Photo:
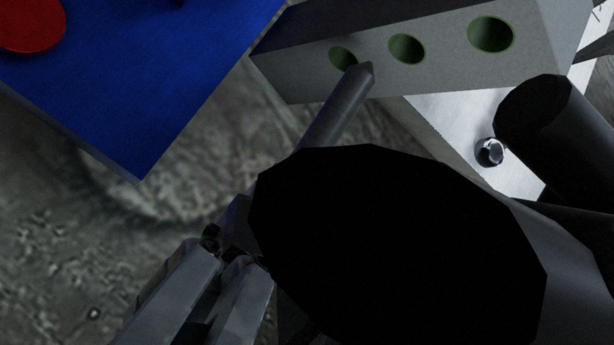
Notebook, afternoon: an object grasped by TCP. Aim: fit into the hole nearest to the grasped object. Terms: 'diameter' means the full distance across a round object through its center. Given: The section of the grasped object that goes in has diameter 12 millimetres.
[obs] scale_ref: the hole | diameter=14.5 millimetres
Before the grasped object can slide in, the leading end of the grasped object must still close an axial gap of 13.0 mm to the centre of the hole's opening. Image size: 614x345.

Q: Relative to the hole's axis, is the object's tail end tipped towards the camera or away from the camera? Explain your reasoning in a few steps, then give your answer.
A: If it were straight, the object would be seen about 51° from end-on
It's seen about 64° from end-on
Its tail end leans 64 - 51 = 13° away from the camera, so its leading end points towards the camera
So: Away

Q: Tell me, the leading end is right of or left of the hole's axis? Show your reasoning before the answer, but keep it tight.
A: Leading end at [370, 62], hole at [406, 49]
Gap along the axis ≈ 13.0 mm
Pushed straight in, it lands at [384, 40]
Its miss has a component of 23.9 px left
Scale that way ≈ 2.54 px/mm
Offset = 23.9 / 2.54 = 9.4 mm
So: Left
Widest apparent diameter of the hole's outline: 37 px
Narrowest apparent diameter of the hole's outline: 26 px
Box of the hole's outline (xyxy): [389, 34, 424, 63]
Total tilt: 13°
